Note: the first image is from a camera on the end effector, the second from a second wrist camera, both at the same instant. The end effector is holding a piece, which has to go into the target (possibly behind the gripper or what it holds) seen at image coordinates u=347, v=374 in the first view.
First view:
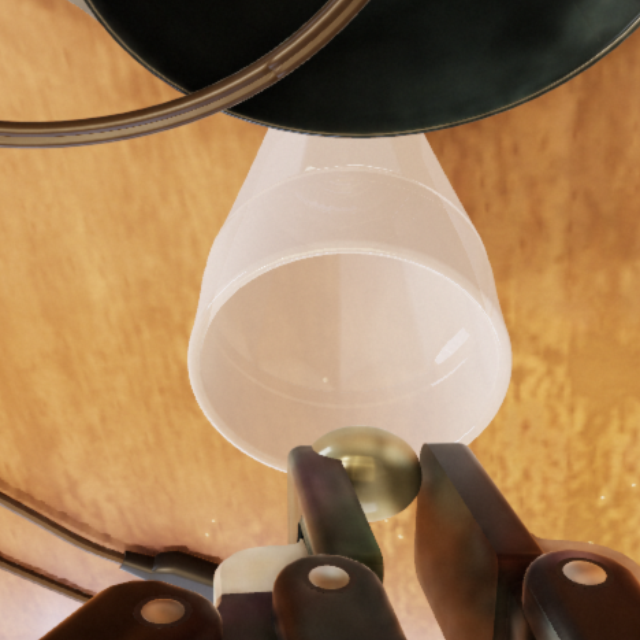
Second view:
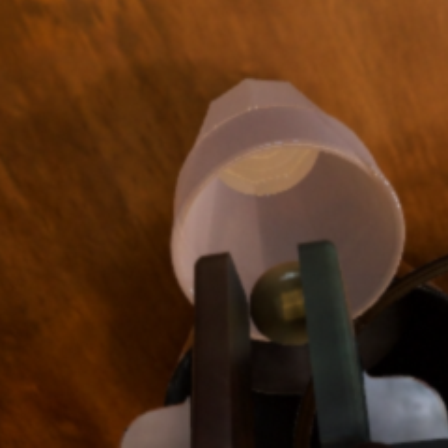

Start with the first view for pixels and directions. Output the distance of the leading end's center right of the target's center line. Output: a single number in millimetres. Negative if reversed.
1.9

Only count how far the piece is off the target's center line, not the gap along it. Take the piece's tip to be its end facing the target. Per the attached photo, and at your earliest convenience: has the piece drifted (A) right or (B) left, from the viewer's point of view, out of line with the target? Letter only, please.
A

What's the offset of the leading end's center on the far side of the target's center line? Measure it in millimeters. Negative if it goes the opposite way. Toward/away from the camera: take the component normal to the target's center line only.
0.6

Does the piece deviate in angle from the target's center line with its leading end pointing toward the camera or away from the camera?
Toward
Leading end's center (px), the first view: (361, 455)
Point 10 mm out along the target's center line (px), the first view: (347, 419)
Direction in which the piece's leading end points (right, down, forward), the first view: [0.13, -0.66, 0.74]
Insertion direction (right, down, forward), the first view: [0.11, -0.61, 0.79]
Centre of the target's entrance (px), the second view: (289, 248)
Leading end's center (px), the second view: (290, 294)
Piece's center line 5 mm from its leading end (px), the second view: (294, 308)
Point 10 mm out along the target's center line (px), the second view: (296, 274)
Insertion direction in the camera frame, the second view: [-0.09, -0.44, 0.89]
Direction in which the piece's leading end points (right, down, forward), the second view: [-0.10, -0.38, 0.92]
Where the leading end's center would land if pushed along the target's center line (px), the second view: (280, 249)
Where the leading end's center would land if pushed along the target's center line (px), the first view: (359, 377)

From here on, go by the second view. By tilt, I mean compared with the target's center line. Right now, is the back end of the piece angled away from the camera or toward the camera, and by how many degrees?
Toward the camera, 4 degrees

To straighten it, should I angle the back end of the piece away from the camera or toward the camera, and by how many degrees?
Away from the camera, 4 degrees
